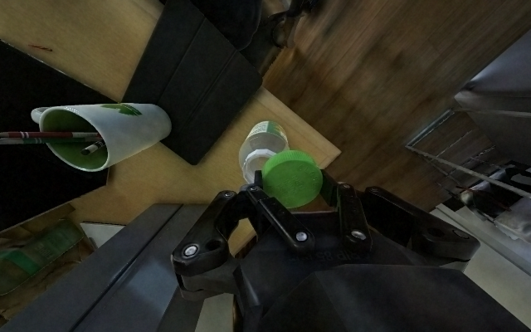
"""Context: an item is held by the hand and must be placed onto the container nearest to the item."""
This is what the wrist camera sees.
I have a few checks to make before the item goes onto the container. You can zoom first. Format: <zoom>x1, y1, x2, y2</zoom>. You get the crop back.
<zoom>220, 70, 370, 220</zoom>
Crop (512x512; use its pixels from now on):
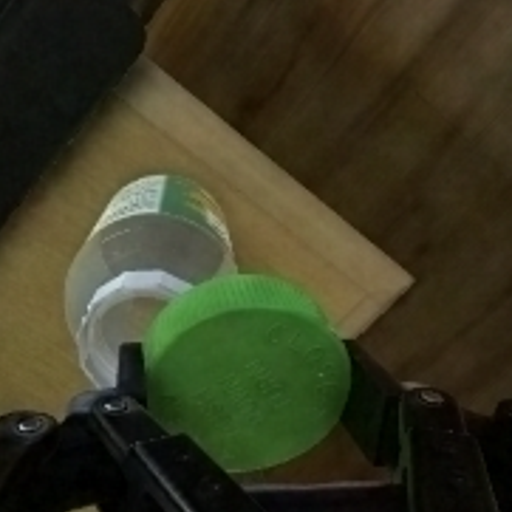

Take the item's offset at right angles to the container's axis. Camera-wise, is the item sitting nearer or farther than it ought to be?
nearer

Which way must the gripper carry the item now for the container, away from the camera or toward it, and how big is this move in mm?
Away from the camera, 13.5 mm.

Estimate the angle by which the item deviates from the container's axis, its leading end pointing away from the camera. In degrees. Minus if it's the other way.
-7.1

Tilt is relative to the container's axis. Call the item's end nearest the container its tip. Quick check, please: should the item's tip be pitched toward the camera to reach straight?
No

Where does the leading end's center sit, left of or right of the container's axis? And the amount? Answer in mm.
30.6 mm right

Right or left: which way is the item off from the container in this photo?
It's off to the right.

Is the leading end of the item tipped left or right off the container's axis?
Left

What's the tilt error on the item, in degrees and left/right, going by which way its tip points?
5.8° left
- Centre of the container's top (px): (145, 348)
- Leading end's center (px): (236, 359)
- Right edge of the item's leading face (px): (330, 355)
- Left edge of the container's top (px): (75, 347)
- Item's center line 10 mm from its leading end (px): (241, 379)
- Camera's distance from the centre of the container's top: 20.5 cm
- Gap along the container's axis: 32.7 mm
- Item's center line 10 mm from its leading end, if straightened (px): (238, 376)
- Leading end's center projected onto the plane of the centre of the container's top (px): (229, 317)
